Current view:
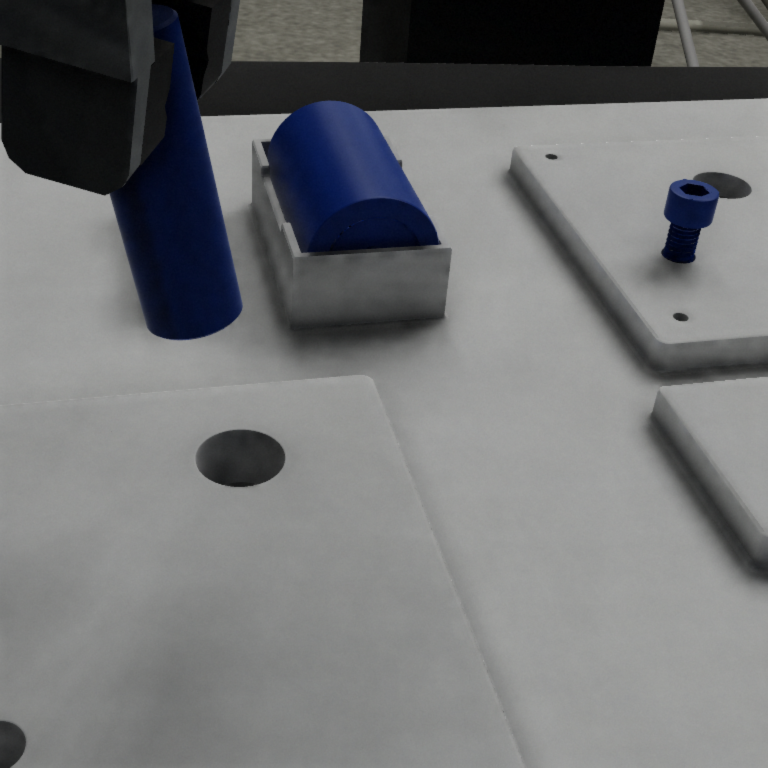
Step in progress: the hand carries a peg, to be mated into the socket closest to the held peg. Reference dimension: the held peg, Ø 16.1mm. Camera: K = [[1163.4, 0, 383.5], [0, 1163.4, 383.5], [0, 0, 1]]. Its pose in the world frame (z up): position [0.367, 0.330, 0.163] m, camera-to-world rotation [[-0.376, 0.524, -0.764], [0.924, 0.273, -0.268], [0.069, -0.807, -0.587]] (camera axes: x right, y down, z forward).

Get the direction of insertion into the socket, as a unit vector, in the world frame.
[0.00, 0.00, -1.00]

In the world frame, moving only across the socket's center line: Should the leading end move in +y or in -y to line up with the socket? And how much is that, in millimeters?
+y, 2.8 mm

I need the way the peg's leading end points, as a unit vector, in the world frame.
[-0.04, 0.19, -0.98]

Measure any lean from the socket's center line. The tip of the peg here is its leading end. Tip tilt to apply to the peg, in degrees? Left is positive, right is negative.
+11°

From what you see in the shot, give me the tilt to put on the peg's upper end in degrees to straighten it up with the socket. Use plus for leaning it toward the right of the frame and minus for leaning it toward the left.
11°

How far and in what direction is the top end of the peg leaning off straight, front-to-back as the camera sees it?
3° away from the camera

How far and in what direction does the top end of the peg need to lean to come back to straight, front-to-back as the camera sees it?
3° toward the camera

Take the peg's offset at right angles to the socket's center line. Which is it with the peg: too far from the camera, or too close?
Too close to the camera, 7.7 mm.

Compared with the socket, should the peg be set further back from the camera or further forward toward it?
Further back

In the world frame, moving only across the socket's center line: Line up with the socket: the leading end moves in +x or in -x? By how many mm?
-x, 10.4 mm

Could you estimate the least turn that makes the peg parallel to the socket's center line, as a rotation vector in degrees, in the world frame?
[-11, -2, 0]

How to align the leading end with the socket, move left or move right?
right

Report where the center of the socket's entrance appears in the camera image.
(240, 457)

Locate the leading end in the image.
(195, 315)

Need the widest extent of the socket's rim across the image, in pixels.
89 px

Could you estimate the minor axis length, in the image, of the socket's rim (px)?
56 px

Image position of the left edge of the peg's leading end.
(146, 324)

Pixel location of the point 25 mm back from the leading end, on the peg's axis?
(160, 176)

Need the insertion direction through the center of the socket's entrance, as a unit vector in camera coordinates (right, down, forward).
[-0.07, 0.81, 0.59]

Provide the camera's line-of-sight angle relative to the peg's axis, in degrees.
61°

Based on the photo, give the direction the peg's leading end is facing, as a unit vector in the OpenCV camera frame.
[0.13, 0.82, 0.55]

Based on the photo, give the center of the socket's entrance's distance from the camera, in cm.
22.4 cm

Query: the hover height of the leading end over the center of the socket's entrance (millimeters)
37.0 mm

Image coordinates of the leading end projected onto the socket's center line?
(239, 291)

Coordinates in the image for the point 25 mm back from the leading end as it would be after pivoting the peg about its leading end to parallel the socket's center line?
(190, 178)

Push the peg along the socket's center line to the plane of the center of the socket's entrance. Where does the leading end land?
(200, 485)
